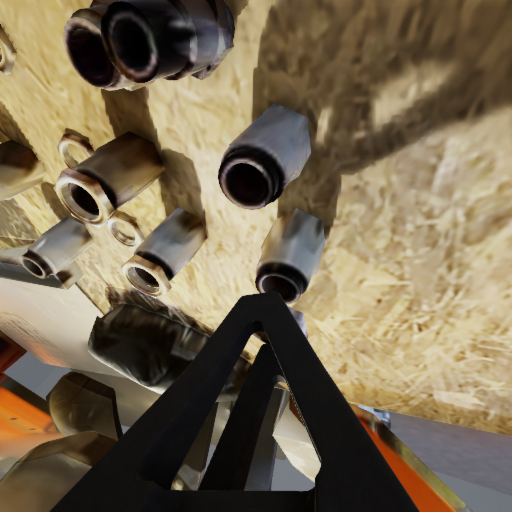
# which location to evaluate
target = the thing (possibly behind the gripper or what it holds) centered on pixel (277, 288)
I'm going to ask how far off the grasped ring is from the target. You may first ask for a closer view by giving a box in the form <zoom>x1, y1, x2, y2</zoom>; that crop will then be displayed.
<zoom>200, 250, 340, 390</zoom>
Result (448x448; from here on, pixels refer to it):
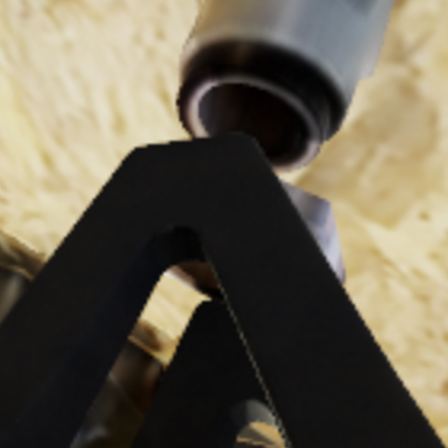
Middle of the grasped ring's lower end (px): [238, 225]
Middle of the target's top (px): [247, 122]
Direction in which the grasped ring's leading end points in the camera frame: [0.33, -0.67, 0.66]
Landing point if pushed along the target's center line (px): [277, 120]

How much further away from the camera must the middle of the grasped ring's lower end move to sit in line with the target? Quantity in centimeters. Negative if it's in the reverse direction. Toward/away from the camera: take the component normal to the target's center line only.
+0.25

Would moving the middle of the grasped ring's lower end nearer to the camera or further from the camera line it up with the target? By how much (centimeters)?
Further, 0.25 cm

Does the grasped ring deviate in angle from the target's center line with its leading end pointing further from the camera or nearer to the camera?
Nearer

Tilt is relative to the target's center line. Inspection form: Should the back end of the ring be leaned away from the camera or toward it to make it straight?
The back end should be leaned 3° toward the camera.
